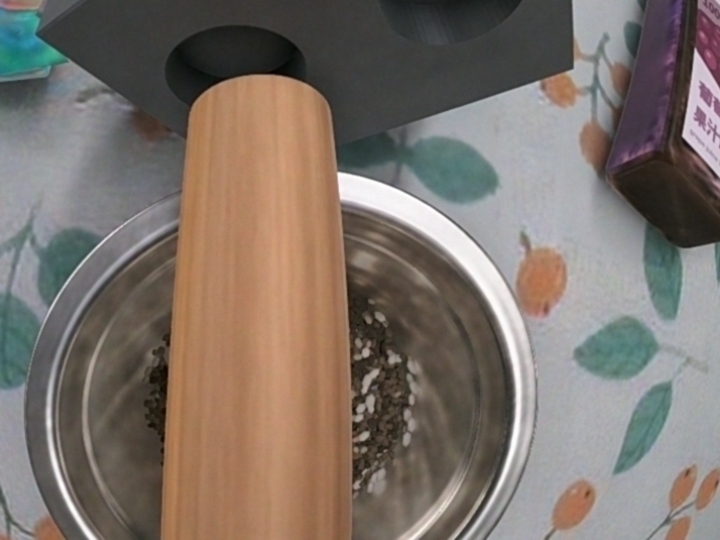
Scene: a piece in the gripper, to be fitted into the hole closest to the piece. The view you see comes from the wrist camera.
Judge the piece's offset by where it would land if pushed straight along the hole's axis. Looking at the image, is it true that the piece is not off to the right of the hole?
No

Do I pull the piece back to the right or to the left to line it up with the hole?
left

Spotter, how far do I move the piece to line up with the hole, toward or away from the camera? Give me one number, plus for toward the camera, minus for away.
+1.1 mm

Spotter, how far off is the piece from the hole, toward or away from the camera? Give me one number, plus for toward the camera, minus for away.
-1.1 mm

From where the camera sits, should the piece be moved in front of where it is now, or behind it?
in front
